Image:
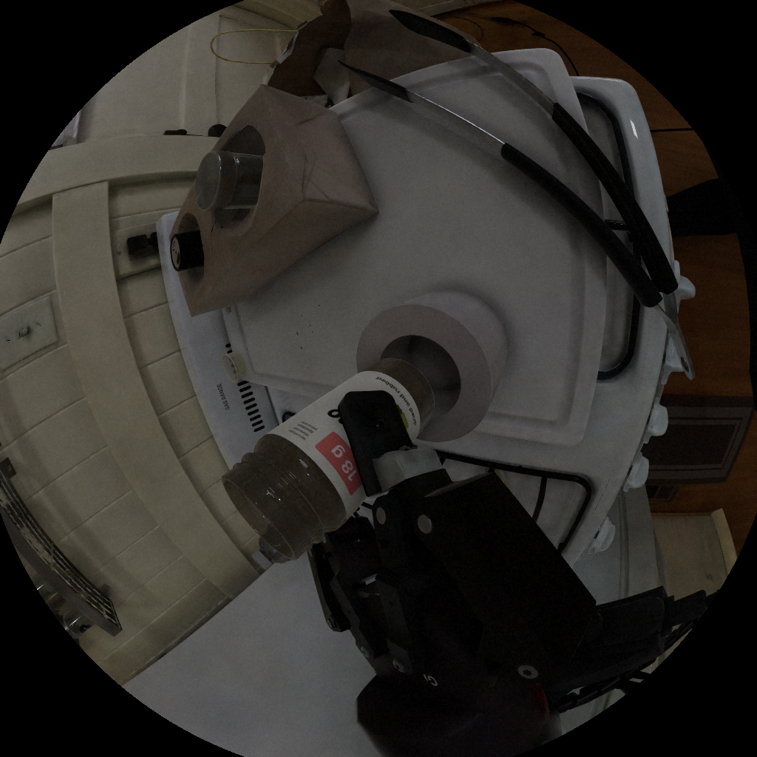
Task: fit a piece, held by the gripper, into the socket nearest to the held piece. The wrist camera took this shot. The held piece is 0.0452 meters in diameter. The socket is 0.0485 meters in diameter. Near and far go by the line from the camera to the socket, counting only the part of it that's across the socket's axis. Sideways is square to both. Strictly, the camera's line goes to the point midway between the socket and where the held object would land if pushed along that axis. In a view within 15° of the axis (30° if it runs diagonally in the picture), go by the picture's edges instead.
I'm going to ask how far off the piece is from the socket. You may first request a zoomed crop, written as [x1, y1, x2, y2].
[240, 290, 560, 610]
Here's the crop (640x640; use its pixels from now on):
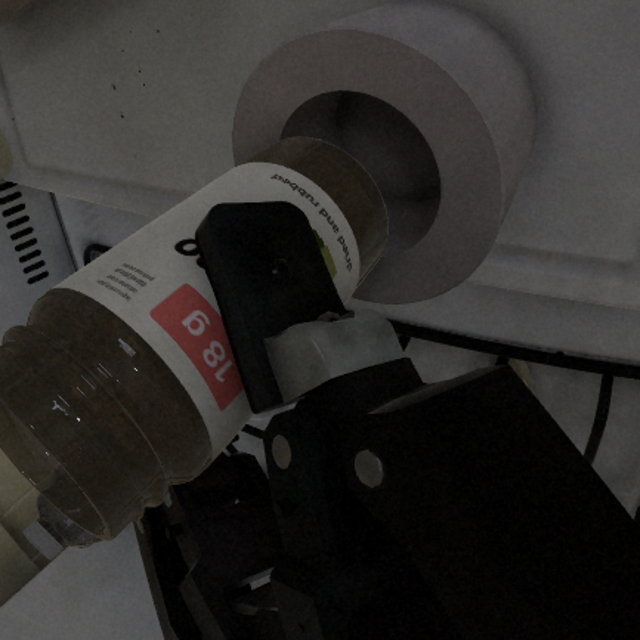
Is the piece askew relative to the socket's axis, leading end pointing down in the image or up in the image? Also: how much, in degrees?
0 deg
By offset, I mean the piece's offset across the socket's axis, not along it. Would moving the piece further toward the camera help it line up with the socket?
Yes
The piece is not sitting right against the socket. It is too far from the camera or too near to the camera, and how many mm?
Too far from the camera, by 15 mm.
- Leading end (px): (317, 208)
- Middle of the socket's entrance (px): (354, 178)
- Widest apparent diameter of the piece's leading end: 155 px
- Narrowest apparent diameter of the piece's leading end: 119 px
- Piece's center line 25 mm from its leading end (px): (269, 252)
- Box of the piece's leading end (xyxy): [253, 135, 389, 274]
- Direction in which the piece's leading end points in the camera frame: [0.53, -0.40, 0.75]
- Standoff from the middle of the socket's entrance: 1 mm
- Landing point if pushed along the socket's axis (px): (320, 206)
